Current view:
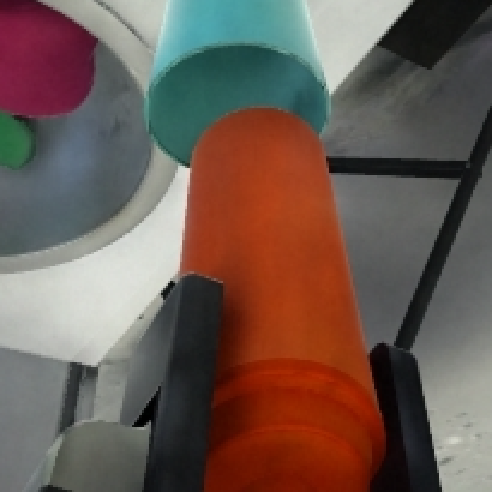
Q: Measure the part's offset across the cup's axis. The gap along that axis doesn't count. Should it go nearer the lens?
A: Yes

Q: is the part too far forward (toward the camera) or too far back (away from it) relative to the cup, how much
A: too far back, 8.5 mm

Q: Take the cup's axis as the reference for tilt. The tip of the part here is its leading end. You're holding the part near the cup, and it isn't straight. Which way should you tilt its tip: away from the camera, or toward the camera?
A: toward

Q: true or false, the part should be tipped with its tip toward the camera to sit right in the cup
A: true

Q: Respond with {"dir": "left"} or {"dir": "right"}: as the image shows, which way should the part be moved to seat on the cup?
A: {"dir": "left"}

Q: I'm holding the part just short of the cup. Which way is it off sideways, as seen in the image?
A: Right.

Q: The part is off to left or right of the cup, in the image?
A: Right
